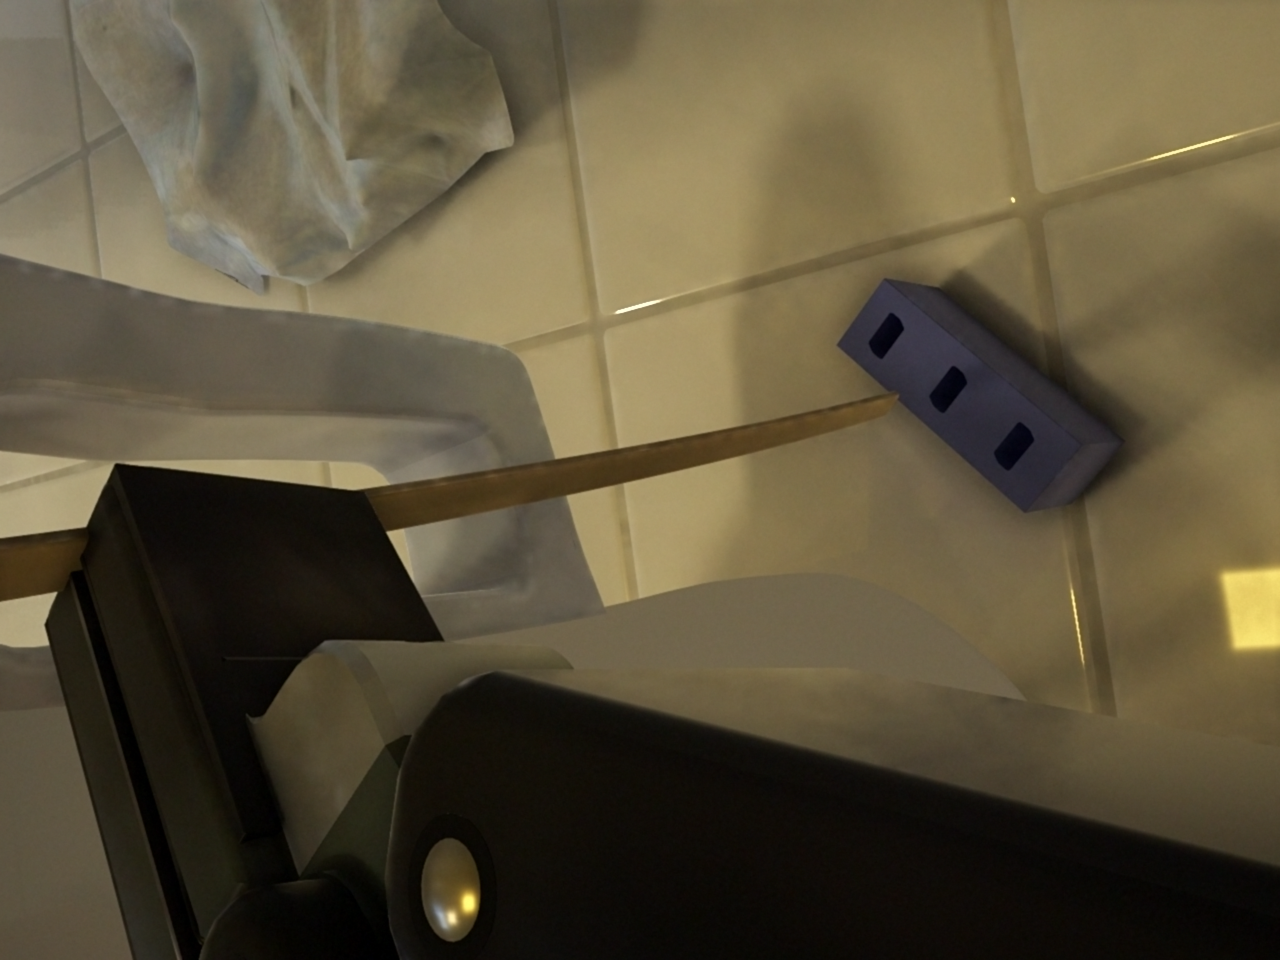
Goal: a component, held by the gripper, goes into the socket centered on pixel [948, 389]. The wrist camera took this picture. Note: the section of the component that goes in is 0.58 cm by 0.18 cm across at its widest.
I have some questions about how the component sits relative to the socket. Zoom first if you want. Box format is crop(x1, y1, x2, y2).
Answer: crop(770, 280, 990, 500)
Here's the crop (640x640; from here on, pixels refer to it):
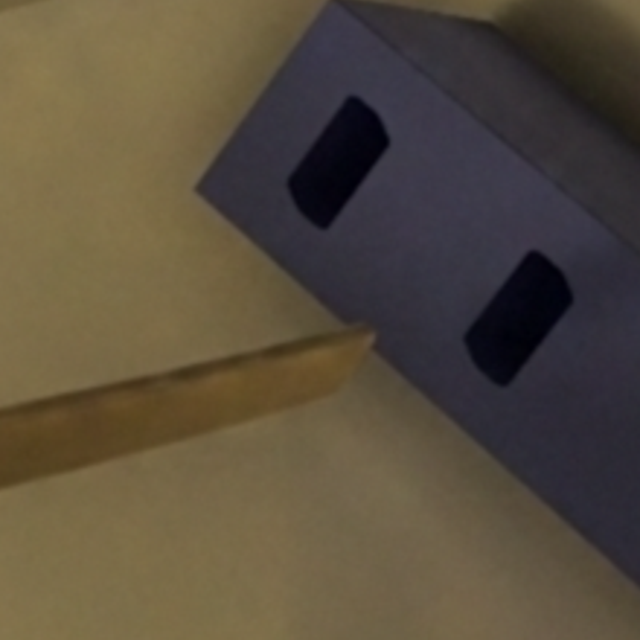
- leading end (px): (349, 359)
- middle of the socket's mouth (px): (517, 318)
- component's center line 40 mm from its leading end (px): (74, 409)
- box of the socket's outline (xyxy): [463, 251, 573, 385]
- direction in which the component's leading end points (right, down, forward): [0.53, -0.12, 0.84]
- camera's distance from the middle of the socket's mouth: 24.1 cm
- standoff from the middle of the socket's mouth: 12.2 mm
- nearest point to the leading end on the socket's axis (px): (435, 317)
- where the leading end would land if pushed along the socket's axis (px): (433, 359)

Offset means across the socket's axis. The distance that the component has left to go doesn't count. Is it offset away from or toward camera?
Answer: Away

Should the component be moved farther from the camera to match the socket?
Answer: No

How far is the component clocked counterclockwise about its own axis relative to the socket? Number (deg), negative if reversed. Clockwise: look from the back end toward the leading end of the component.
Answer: +2

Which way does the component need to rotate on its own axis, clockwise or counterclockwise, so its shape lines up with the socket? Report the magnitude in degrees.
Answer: clockwise, 2°

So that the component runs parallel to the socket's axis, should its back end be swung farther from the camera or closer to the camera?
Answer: farther

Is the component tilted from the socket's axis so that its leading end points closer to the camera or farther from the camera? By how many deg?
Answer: farther, 5°

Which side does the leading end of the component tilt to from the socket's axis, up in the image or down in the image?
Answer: up

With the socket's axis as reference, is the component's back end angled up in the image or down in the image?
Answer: down
